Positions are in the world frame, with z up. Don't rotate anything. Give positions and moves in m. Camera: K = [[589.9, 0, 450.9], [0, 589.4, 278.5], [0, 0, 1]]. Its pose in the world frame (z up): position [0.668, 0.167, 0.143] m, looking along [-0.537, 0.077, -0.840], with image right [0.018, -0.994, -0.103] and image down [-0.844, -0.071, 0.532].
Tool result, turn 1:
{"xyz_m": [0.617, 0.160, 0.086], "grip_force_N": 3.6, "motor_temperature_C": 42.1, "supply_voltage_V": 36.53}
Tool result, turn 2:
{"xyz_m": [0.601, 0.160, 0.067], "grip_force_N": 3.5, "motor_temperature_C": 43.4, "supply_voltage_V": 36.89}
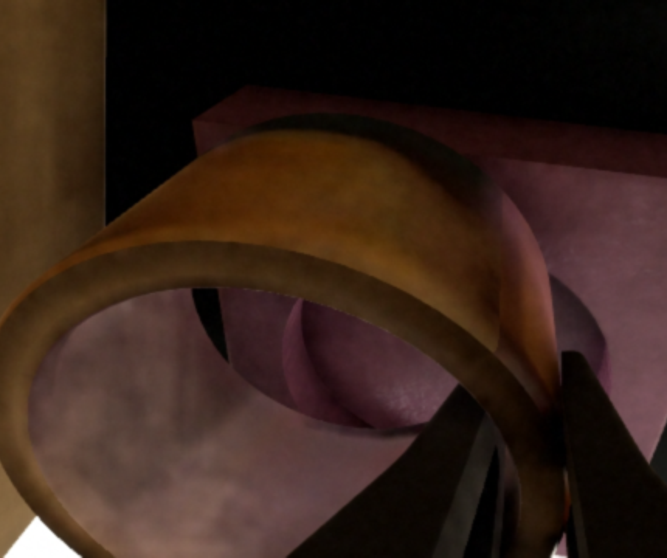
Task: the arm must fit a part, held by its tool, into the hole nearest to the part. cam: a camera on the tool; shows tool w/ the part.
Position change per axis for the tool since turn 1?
[-0.016, 0.000, -0.019]
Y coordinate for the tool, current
0.160 m
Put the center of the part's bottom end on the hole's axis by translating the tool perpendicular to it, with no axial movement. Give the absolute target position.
[0.569, 0.142, 0.067]
